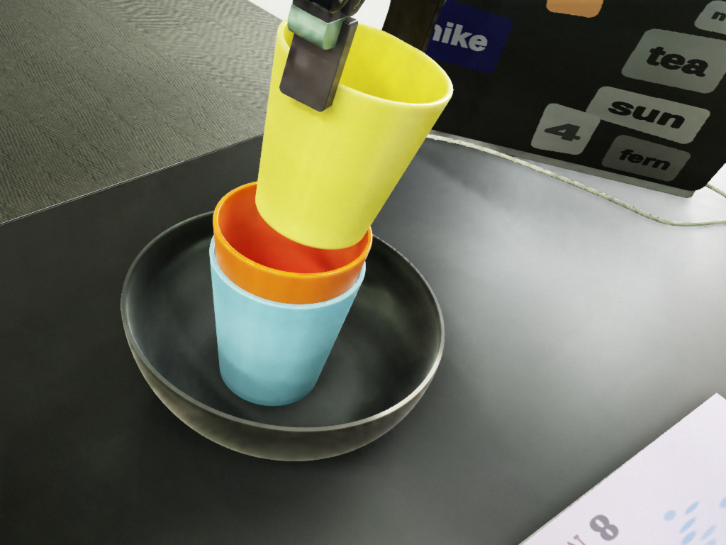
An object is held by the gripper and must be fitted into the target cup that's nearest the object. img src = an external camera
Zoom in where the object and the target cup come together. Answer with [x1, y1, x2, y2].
[160, 30, 550, 420]
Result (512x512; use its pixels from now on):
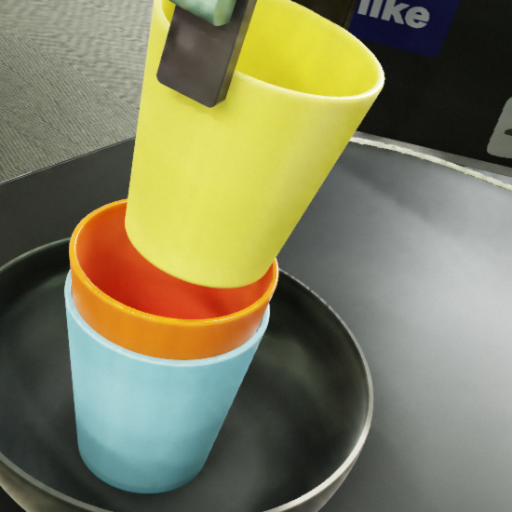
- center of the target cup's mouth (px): (176, 255)
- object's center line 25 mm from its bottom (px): (217, 186)
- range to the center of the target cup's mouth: 39.6 cm
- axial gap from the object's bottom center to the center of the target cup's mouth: 7.5 mm
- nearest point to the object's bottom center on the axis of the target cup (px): (179, 238)
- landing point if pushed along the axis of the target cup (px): (194, 259)
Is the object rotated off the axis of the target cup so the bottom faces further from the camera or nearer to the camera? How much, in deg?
2 deg nearer
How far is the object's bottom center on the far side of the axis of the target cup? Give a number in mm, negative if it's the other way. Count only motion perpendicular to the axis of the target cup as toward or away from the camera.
-0.8
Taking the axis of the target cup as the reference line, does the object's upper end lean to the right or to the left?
right
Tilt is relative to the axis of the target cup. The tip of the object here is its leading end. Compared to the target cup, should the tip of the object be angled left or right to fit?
Right.
